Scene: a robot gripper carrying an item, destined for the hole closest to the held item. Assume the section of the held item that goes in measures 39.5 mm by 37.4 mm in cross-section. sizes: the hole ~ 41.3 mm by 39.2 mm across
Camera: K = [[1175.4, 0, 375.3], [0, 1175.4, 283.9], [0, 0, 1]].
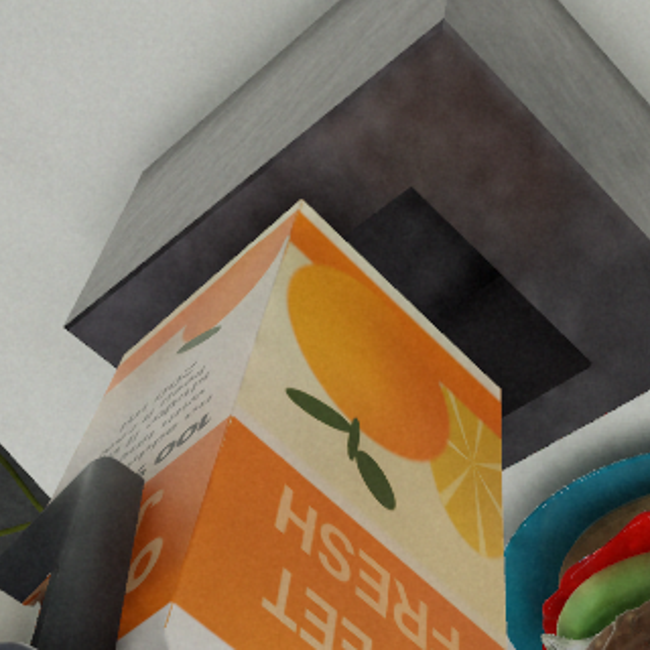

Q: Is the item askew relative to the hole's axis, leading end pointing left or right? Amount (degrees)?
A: 0°
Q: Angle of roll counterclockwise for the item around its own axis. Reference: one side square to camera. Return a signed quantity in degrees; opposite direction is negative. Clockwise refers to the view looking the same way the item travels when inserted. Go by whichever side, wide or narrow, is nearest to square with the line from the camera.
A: -33
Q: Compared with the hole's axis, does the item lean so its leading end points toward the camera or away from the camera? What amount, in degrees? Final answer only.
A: Away, 8°
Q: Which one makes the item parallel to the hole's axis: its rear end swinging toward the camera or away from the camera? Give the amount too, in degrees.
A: Away, 8°
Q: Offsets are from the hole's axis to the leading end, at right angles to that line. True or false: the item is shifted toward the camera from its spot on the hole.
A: True
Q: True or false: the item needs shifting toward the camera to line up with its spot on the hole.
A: False
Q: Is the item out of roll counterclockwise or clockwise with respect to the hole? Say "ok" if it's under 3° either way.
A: ok
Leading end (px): x=310, y=372
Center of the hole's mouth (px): x=407, y=344
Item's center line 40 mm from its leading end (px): x=261, y=570
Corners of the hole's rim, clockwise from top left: x=224, y=323, x=411, y=186, x=594, y=365, x=404, y=474
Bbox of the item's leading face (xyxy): [121, 198, 502, 521]
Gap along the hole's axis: 0.015 m
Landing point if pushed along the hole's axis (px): x=325, y=307
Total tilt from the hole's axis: 8°
